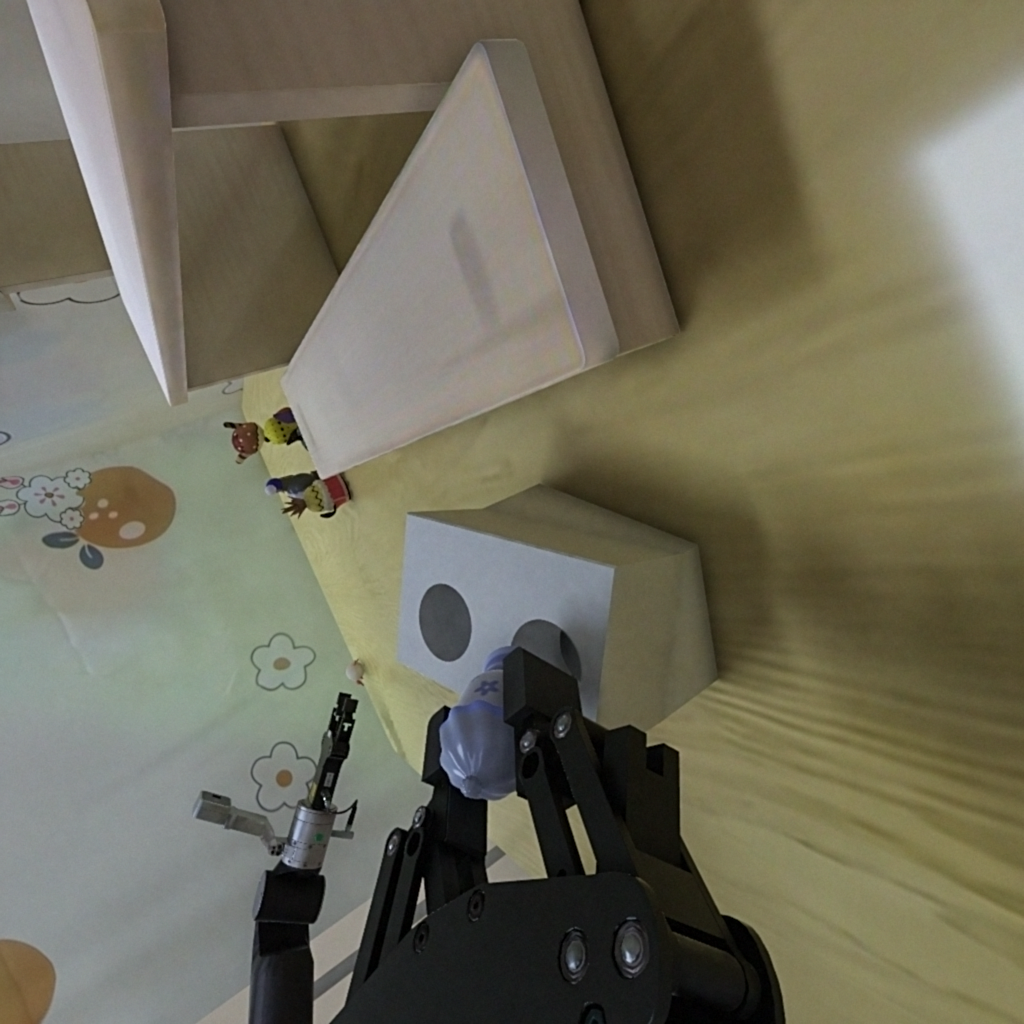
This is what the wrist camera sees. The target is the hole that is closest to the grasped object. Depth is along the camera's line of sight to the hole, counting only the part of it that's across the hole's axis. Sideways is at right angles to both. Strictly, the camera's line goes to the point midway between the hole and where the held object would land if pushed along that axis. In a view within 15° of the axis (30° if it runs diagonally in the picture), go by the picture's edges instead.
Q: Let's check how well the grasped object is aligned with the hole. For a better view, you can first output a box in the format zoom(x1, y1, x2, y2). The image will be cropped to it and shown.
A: zoom(270, 530, 630, 890)
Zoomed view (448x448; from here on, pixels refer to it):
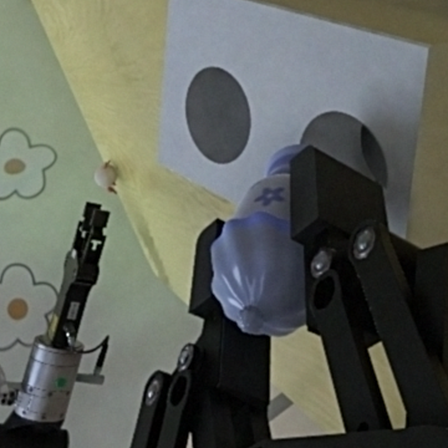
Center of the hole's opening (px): (340, 168)
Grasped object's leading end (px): (308, 181)
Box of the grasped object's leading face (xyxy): [265, 143, 353, 219]
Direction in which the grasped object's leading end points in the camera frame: [0.26, -0.35, 0.90]
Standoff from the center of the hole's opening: 11.7 mm
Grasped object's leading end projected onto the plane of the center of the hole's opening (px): (341, 169)
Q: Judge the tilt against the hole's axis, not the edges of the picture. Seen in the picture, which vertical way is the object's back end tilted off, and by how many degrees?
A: Down, 27°
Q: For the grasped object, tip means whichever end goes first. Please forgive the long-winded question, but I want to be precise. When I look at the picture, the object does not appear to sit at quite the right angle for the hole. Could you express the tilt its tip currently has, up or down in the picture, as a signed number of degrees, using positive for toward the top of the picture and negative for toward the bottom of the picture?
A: +27°
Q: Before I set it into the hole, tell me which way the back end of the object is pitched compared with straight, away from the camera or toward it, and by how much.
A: Toward the camera by 15°
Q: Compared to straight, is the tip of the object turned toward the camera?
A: No
